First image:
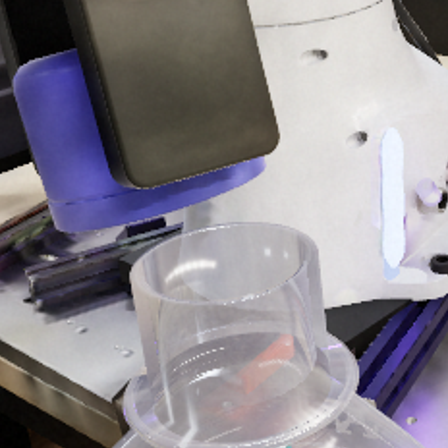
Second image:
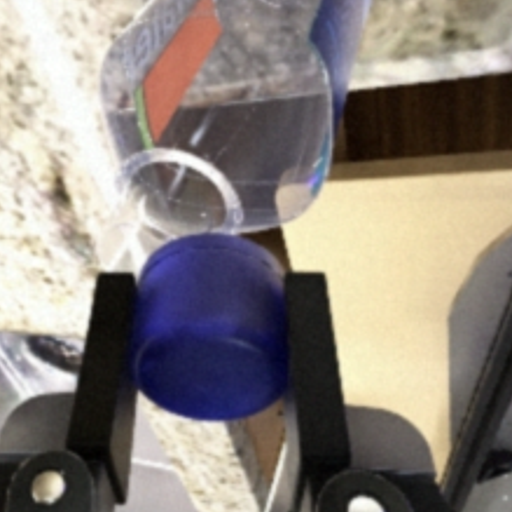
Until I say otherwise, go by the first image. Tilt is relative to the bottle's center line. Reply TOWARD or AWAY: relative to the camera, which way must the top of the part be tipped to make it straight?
TOWARD
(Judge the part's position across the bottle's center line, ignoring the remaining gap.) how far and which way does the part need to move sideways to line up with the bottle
7.0 mm right
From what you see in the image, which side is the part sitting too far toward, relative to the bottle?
The left
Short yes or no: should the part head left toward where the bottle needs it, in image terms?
No
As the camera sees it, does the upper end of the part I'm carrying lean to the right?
No
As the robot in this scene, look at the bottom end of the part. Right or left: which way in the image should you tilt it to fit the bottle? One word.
left
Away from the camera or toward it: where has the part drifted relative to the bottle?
Away from it
